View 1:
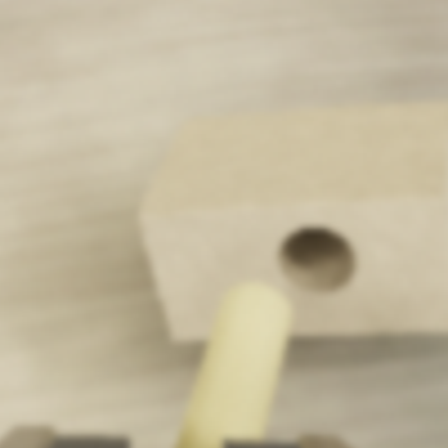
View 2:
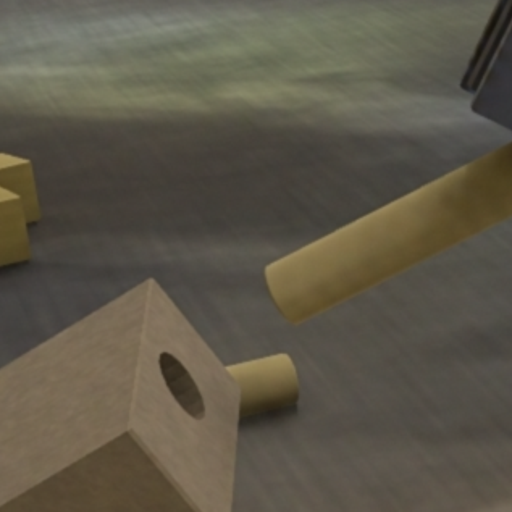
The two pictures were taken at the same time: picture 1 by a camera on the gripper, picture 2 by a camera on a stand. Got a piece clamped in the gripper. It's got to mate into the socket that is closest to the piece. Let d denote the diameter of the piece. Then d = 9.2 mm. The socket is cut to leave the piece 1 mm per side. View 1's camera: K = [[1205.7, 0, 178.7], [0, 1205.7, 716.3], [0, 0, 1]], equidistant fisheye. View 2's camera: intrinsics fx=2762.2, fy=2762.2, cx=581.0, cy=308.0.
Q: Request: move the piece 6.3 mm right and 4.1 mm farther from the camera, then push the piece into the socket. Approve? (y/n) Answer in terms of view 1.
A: No. Swing the piece's back end 4 deg closer to the camera, pivoting on its leading end. Then make that move, and push it straight in.
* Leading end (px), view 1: (257, 309)
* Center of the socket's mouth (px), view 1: (317, 260)
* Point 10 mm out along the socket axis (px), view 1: (308, 298)
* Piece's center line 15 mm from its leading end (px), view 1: (235, 385)
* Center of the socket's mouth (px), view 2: (182, 385)
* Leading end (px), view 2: (280, 296)
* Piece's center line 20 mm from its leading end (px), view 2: (403, 233)
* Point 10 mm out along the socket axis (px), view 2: (239, 352)
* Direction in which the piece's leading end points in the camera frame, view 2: [-0.88, 0.43, 0.19]
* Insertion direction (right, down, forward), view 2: [-0.85, 0.49, 0.20]
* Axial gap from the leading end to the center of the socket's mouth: 21.4 mm
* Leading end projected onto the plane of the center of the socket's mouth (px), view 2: (155, 371)
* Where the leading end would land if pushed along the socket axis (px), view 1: (280, 226)

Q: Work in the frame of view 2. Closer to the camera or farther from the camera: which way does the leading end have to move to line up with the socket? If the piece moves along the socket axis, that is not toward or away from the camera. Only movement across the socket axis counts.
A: Farther

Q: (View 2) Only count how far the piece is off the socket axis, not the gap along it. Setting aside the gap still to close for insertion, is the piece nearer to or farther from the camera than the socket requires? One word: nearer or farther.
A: nearer
